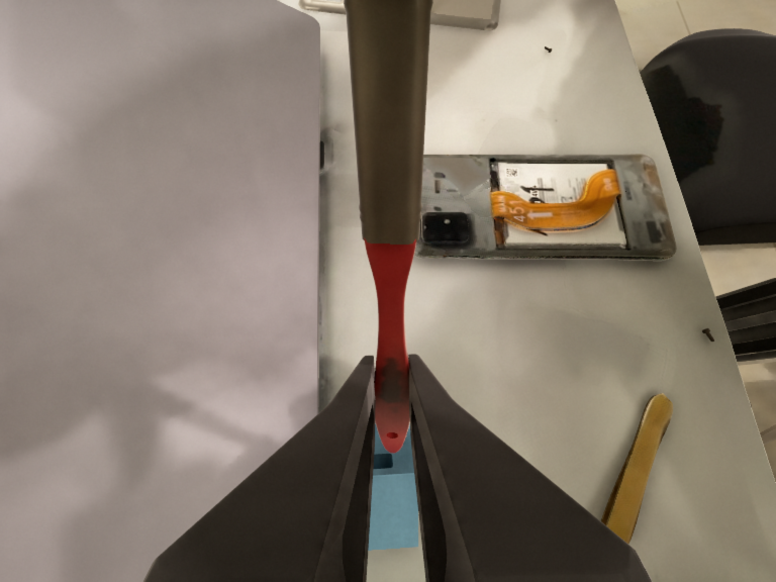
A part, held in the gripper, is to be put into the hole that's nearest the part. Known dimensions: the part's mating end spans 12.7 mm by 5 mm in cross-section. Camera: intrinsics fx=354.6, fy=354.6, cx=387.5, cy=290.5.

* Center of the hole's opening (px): [373, 461]
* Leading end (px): [392, 447]
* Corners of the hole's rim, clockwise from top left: [353, 455], [392, 453], [393, 467], [352, 470]
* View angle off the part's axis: 25.7°
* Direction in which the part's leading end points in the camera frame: [0.02, 0.76, 0.65]
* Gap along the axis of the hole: 6 mm
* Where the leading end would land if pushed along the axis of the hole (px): [393, 459]
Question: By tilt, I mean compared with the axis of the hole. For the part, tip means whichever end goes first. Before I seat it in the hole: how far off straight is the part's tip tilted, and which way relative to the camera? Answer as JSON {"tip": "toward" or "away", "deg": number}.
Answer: {"tip": "away", "deg": 23.4}
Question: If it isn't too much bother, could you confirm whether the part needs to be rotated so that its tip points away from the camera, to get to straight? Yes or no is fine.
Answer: No
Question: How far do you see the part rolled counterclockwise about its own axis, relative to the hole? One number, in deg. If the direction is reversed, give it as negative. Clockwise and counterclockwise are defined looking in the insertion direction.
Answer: -7.2
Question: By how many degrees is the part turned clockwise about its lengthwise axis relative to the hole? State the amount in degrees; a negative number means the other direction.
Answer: +7.2
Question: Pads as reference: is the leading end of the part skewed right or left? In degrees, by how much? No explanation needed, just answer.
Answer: 0.4° left
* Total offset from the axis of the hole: 8 mm
